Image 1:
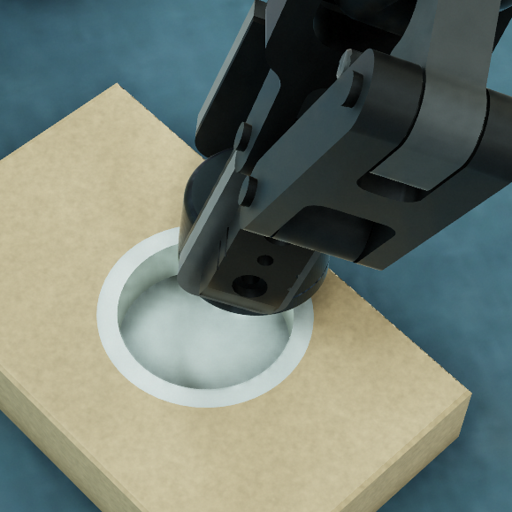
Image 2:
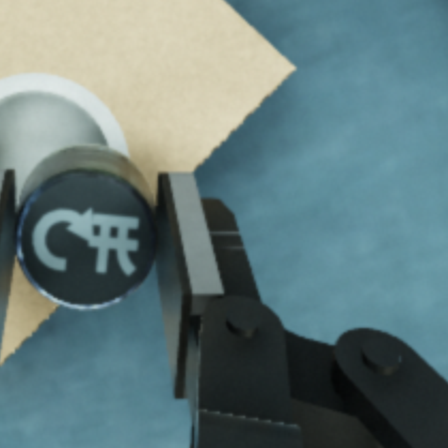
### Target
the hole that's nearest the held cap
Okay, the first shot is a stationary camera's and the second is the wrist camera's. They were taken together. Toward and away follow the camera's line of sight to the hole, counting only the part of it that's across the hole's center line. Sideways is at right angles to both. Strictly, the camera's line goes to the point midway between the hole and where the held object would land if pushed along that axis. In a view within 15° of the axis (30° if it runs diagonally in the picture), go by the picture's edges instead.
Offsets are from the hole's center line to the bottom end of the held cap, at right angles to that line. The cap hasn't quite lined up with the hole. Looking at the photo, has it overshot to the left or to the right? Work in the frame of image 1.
It has overshot to the right.

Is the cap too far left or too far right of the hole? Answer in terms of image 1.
right

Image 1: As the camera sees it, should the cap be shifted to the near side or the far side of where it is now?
the near side

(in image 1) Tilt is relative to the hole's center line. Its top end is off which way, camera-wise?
Away from the camera.

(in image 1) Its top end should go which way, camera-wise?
Toward the camera.
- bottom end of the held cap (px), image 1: [253, 258]
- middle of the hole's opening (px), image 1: [206, 312]
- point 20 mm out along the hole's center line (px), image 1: [208, 256]
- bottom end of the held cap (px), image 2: [86, 209]
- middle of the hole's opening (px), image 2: [36, 166]
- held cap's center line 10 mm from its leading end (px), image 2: [86, 225]
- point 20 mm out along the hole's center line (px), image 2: [17, 193]
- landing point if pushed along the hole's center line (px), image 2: [88, 205]
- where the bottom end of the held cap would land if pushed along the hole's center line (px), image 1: [252, 265]
